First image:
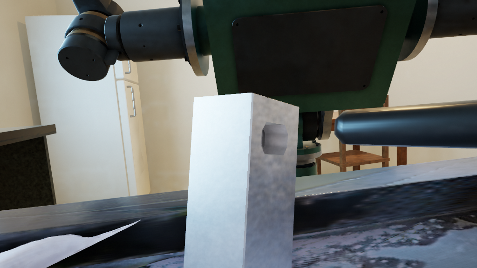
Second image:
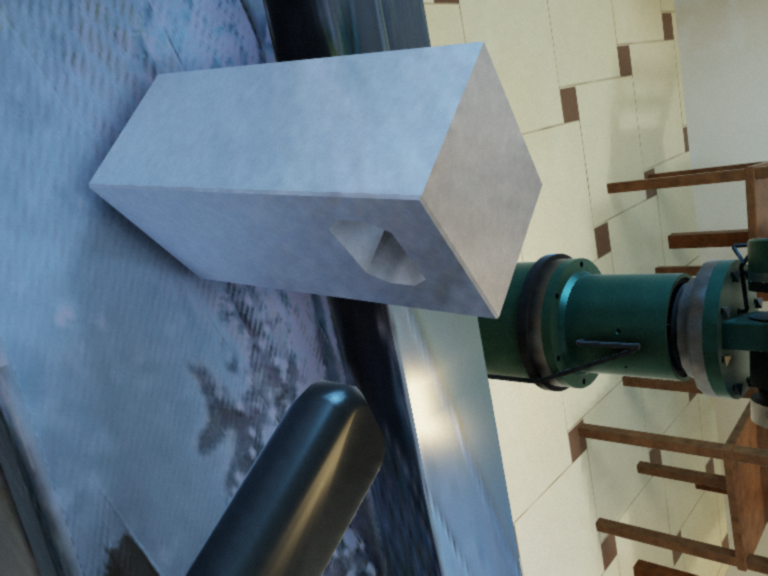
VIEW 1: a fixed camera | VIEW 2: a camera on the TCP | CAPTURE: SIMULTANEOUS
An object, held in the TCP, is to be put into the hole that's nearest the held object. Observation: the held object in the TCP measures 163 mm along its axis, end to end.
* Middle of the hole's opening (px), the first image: (275,139)
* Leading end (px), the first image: (342,128)
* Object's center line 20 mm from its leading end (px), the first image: (405,127)
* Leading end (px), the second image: (355,402)
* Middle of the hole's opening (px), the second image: (378,254)
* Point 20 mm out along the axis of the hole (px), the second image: (332,363)
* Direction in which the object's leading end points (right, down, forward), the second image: [0.44, -0.69, 0.58]
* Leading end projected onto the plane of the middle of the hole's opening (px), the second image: (409,267)
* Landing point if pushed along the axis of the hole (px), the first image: (280,128)
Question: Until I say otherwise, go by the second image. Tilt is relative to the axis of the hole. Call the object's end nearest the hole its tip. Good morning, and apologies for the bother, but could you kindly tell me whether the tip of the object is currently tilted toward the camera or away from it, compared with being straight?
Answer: Away
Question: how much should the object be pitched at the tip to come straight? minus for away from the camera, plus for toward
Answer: +14°
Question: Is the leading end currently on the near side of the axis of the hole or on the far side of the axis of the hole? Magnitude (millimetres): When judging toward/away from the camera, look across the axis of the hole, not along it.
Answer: 0 mm
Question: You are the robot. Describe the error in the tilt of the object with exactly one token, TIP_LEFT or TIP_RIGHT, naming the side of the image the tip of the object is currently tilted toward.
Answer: TIP_RIGHT
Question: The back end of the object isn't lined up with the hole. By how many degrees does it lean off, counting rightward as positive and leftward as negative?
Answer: -9°
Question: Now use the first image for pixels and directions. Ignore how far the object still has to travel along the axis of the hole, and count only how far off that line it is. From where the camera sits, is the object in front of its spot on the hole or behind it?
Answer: behind
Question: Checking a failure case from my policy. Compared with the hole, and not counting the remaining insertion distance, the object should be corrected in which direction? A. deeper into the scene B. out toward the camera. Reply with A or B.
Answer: B
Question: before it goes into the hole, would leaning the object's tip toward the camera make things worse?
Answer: no
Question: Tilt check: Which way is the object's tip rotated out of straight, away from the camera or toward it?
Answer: The tip is rotated 16° away from the camera.
